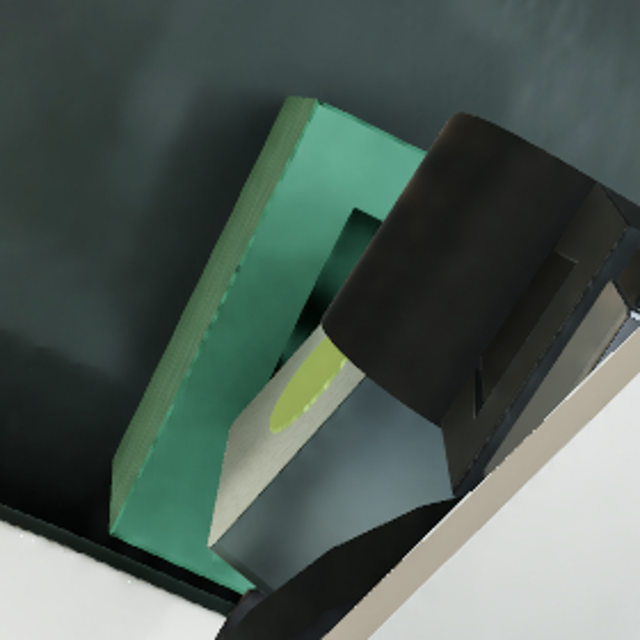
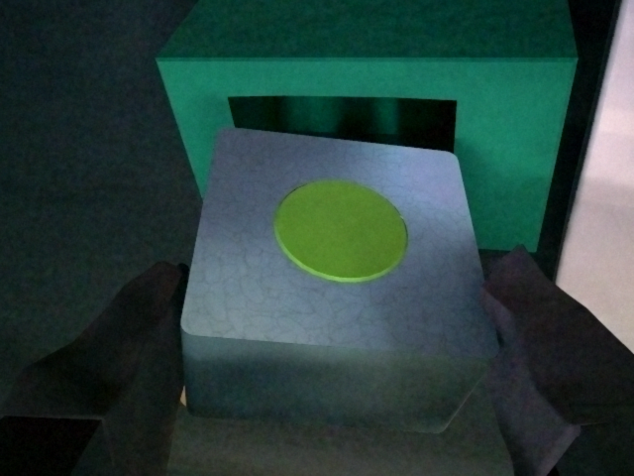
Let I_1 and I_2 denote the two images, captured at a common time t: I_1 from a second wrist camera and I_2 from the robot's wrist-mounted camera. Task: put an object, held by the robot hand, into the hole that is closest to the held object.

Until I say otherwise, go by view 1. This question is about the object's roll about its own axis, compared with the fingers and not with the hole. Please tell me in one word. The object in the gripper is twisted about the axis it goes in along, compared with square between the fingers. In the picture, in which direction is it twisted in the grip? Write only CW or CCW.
CW
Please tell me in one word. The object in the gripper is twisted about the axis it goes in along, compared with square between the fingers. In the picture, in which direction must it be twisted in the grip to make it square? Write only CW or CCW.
CCW
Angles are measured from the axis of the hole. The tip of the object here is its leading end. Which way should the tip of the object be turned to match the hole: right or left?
Left
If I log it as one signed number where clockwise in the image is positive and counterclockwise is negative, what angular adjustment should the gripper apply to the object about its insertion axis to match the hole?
-14.5°
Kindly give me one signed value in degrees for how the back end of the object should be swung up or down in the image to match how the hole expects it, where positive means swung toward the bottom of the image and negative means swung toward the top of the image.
-8.2°
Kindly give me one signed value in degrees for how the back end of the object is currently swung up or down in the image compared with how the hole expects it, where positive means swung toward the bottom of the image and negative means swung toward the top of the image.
+8.2°
